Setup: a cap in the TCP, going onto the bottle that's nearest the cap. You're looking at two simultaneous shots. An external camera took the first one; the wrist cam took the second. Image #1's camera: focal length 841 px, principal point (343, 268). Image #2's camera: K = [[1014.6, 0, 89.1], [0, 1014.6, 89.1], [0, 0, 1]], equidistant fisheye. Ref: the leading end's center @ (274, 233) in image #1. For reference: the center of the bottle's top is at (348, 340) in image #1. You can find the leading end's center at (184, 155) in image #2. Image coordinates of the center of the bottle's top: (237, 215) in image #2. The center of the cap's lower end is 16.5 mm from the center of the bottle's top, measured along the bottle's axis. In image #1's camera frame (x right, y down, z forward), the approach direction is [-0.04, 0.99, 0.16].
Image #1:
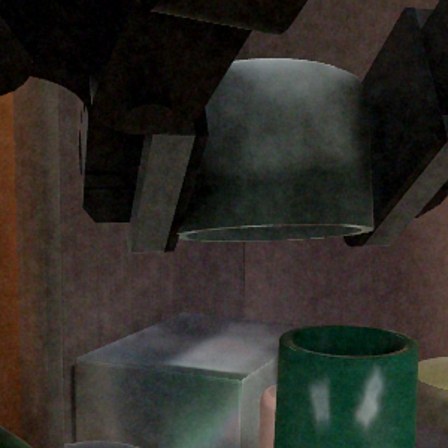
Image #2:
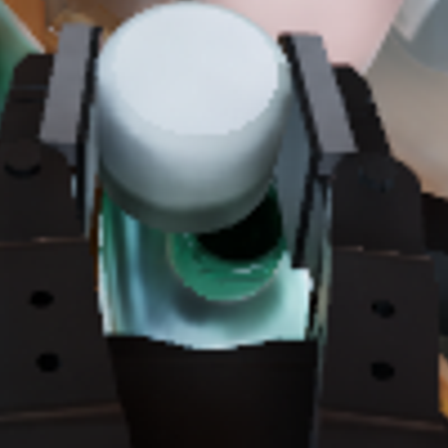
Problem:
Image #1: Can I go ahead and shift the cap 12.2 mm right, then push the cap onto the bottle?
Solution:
No. Tilt the cap's rear end 4.2° right and 11.7° toward the camera, pivoting on its leading end. Then make that move, and slide it straight on.
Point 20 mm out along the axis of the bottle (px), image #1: (353, 214)
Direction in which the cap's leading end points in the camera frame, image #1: [0.04, 1.00, -0.04]
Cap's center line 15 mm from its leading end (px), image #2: (191, 103)
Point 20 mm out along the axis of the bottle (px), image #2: (252, 178)
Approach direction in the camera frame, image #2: [0.01, 0.42, 0.91]
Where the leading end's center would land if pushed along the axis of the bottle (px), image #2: (178, 186)
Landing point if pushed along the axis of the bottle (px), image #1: (271, 336)

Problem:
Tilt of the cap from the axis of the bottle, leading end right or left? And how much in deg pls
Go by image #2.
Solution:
3.5° right

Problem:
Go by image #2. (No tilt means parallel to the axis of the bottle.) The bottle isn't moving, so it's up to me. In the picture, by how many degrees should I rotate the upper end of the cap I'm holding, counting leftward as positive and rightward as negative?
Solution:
-3.5°
